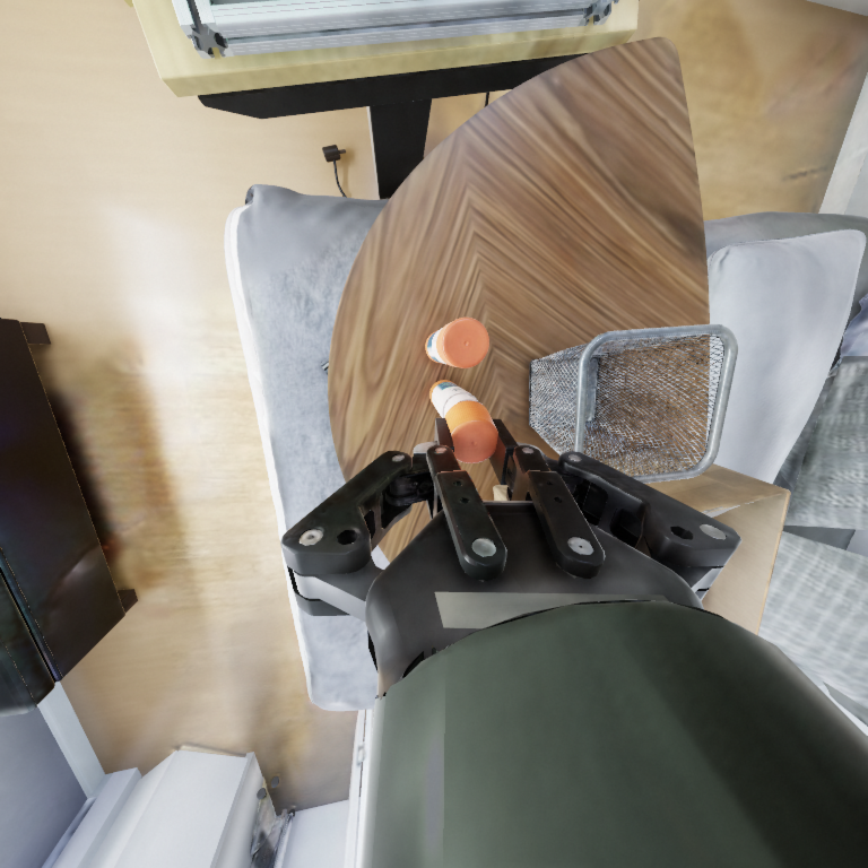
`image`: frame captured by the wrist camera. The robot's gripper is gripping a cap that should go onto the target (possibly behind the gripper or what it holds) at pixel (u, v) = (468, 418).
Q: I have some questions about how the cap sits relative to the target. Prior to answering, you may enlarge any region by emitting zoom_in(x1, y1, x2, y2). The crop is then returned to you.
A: zoom_in(410, 360, 530, 480)
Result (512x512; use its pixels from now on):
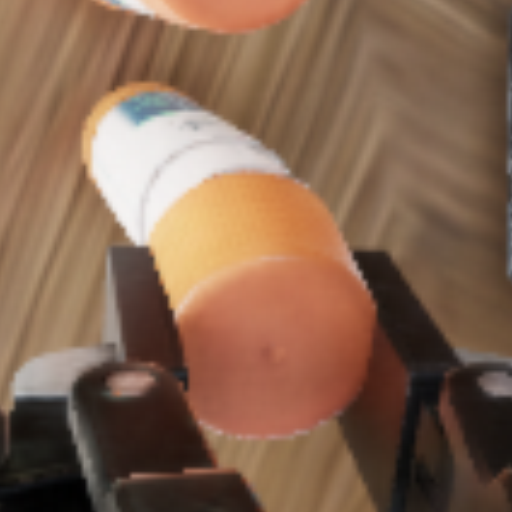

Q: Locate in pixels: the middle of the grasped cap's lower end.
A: [241, 262]

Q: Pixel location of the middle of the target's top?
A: [247, 246]

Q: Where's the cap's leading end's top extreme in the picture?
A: [248, 170]

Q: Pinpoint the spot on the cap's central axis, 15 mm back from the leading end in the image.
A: [259, 315]

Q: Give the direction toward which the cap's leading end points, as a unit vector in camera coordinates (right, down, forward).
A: [-0.06, -0.49, 0.87]

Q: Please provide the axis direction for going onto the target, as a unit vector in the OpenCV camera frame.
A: [-0.12, -0.27, 0.95]

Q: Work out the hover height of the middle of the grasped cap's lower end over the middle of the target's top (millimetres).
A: 5.7

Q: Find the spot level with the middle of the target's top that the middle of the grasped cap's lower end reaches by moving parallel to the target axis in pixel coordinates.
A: [232, 253]

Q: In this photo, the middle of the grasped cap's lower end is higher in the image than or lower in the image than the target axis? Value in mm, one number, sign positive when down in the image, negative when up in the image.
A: 0.9

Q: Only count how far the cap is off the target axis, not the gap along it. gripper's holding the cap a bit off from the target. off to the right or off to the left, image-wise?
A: to the left

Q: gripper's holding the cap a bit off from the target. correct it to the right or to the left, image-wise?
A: to the right

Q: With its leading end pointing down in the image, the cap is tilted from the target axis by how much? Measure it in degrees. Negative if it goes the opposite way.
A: -14

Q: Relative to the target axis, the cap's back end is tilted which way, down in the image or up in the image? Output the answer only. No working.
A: down
